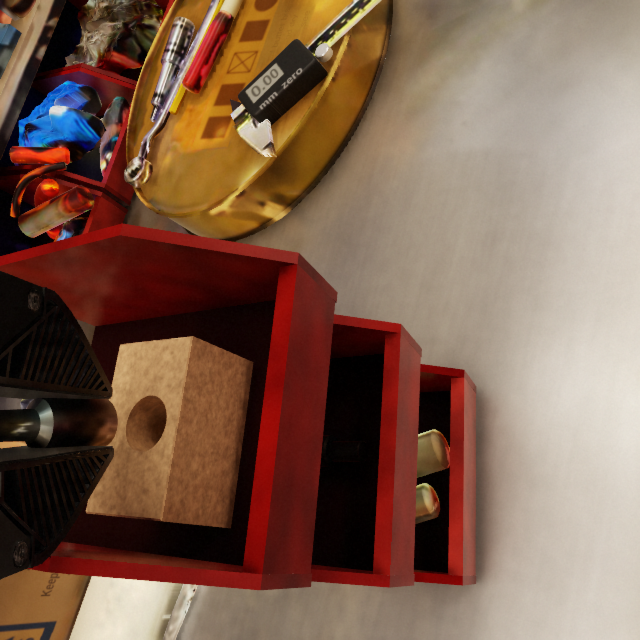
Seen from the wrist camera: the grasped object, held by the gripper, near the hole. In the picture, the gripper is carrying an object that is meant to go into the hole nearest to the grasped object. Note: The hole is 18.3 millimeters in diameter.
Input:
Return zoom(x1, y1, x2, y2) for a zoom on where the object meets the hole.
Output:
zoom(0, 290, 250, 540)
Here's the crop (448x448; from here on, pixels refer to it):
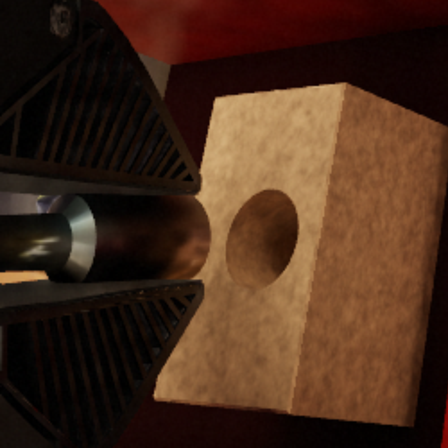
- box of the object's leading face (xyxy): [155, 194, 210, 281]
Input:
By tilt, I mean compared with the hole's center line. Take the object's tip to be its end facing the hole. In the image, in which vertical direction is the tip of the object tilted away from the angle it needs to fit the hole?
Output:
Up
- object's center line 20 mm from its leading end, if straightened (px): (81, 213)
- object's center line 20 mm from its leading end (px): (77, 241)
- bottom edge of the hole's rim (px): (245, 290)
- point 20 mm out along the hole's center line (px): (170, 215)
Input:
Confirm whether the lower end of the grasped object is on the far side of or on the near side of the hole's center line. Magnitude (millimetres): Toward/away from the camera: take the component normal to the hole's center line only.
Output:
far side, 5.4 mm
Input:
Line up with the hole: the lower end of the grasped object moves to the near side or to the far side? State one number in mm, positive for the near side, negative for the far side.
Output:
5.4
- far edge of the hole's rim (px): (228, 231)
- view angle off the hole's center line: 49°
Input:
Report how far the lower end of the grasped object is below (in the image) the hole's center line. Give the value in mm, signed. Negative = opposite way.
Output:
3.0
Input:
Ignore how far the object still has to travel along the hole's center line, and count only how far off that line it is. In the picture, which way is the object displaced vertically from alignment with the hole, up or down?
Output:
Down
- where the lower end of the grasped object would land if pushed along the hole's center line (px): (237, 250)
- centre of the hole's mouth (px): (261, 239)
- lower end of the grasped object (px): (182, 237)
